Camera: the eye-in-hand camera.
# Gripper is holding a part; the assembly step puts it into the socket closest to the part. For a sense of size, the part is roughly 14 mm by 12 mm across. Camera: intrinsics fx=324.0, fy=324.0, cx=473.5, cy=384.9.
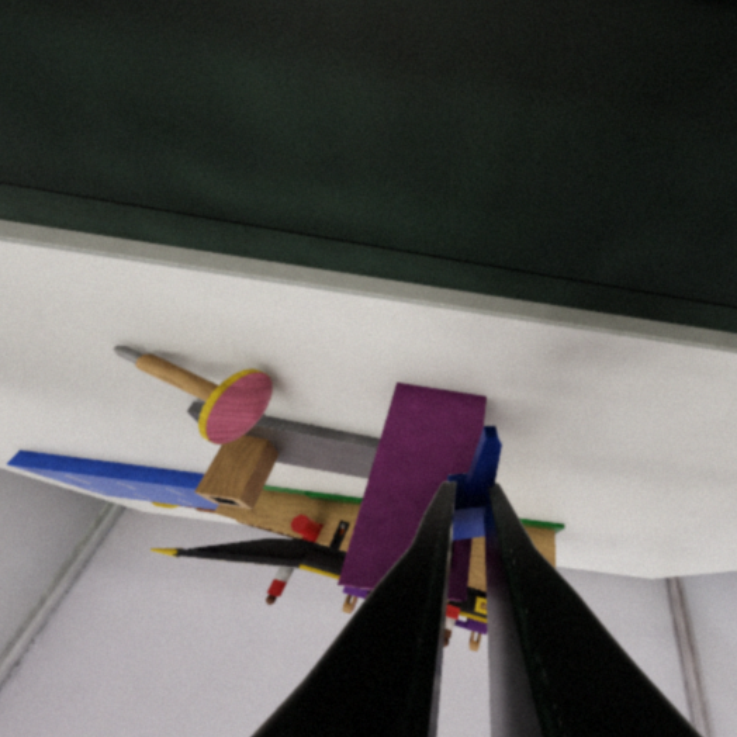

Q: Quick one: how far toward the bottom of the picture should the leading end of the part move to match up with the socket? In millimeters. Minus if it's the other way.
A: 7
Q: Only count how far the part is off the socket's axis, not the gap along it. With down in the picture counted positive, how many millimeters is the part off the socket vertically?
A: -7 mm
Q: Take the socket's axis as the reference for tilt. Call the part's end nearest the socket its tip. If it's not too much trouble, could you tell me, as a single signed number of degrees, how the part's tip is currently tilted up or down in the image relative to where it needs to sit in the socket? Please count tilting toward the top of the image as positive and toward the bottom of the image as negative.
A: -10°
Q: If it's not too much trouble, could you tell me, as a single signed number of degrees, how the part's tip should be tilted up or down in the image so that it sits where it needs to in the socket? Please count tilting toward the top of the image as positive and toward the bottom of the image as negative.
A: +10°
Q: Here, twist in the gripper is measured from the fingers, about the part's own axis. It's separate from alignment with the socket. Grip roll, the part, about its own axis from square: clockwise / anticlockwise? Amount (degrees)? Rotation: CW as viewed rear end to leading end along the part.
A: anticlockwise, 9 deg
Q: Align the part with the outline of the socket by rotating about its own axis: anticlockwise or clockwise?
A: clockwise
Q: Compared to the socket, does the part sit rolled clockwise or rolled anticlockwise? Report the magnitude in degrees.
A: anticlockwise, 13 deg
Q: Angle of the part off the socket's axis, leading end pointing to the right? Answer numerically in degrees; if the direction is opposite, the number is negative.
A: 4
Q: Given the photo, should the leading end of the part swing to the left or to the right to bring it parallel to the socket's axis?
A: left
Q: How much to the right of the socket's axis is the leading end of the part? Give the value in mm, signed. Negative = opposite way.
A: 11
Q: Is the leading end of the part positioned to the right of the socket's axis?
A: yes
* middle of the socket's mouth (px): [437, 544]
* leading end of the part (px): [468, 521]
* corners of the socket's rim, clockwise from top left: [420, 522], [461, 528], [456, 568], [413, 562]
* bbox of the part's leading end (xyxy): [448, 504, 489, 540]
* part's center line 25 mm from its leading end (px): [470, 492]
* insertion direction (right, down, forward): [-0.12, 0.55, 0.83]
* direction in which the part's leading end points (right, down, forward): [-0.04, 0.69, 0.73]
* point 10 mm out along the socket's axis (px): [438, 540]
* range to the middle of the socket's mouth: 14.2 cm
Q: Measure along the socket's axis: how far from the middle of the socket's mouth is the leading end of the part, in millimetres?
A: Unclear from nearly end-on: roughly 5 to 20 mm. A side view would help.
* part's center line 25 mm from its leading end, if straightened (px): [476, 506]
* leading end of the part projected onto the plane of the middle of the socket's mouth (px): [465, 527]
